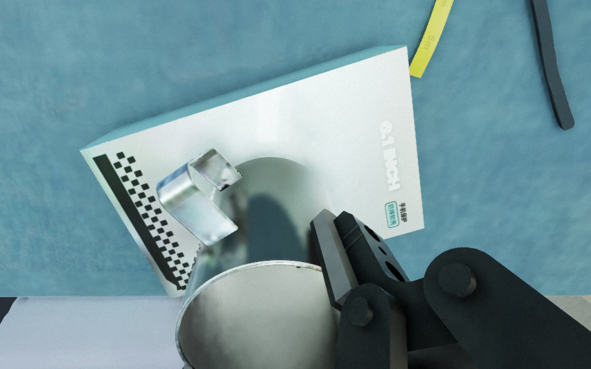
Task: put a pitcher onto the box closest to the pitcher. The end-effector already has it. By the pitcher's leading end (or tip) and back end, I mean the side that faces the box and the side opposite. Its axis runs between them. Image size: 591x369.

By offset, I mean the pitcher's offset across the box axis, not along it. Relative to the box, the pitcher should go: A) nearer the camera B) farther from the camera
A
